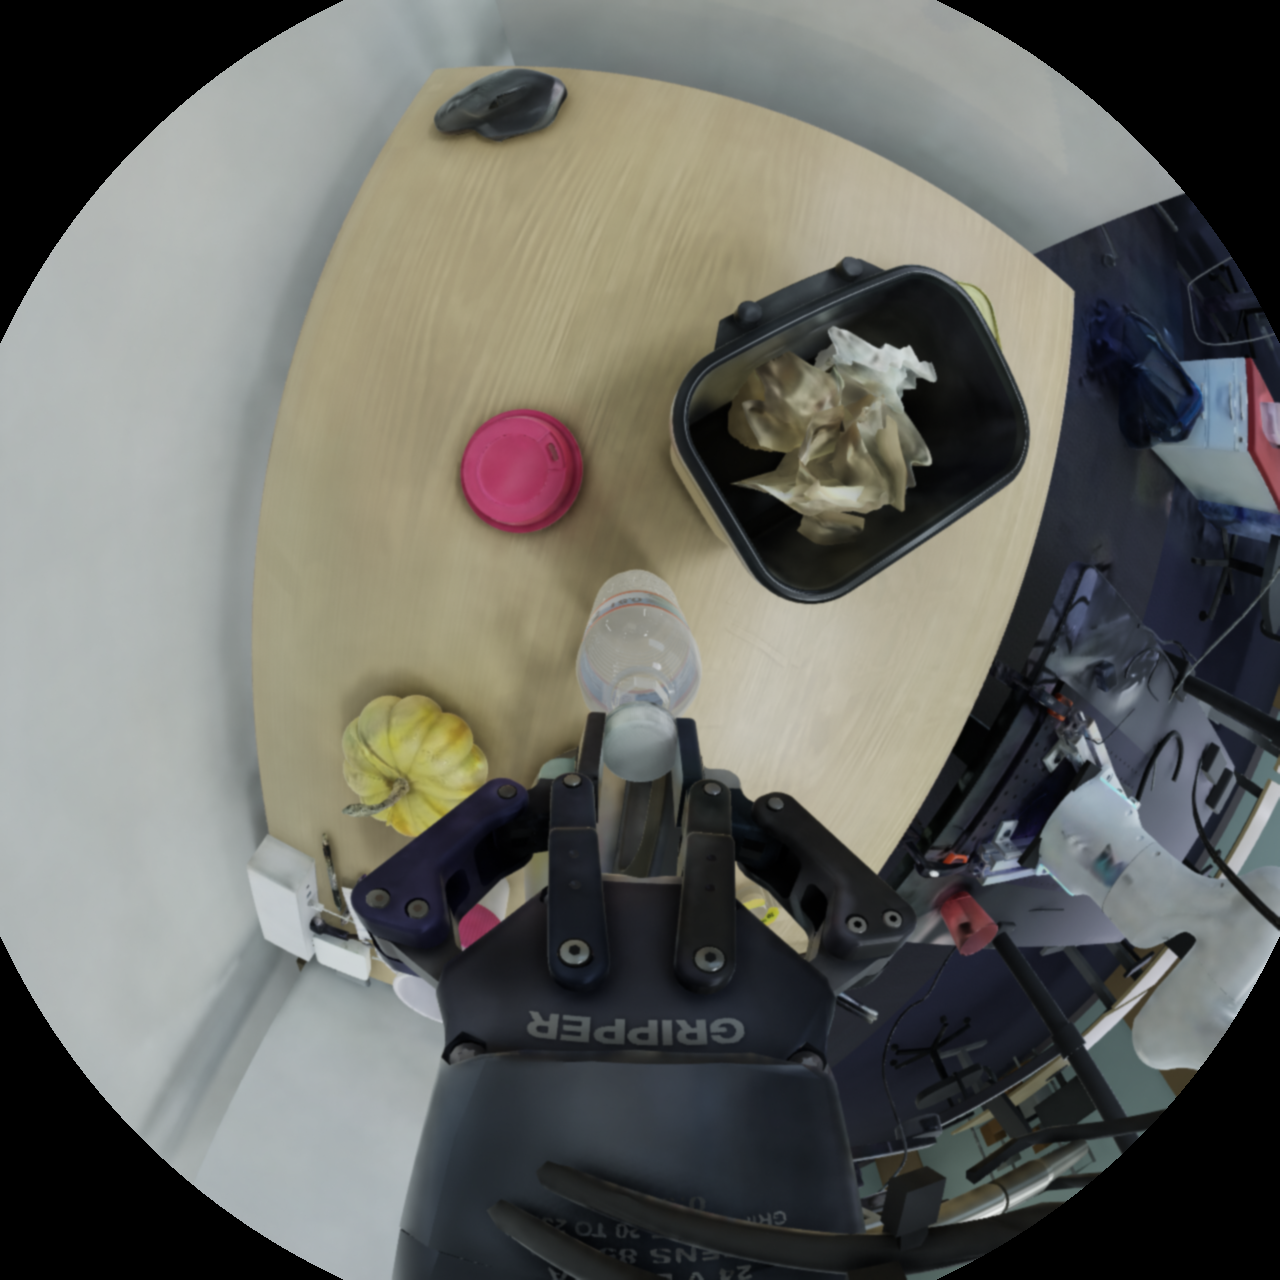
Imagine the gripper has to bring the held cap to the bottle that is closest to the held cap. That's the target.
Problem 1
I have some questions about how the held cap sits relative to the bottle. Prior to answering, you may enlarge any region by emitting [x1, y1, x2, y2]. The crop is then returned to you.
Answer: [540, 620, 710, 790]
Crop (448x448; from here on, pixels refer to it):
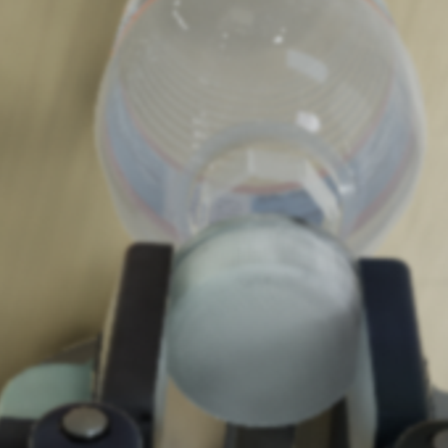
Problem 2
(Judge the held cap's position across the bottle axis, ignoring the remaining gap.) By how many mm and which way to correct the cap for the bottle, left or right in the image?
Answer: 0.9 mm right
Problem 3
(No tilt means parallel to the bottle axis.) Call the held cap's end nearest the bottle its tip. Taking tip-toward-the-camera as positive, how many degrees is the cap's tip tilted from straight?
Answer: 7 degrees
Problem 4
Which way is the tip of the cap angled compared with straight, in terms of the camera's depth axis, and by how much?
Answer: Toward the camera, 7°
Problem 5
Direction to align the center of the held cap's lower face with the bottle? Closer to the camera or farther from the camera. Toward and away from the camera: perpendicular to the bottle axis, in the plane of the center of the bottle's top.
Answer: Farther
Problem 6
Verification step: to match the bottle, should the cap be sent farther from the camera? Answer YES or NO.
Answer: YES
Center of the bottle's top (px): (266, 235)
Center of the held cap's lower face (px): (263, 299)
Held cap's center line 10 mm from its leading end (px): (263, 341)
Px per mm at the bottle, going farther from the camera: 5.7
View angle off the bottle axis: 25°
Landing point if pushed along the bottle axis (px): (260, 227)
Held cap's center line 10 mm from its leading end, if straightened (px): (265, 334)
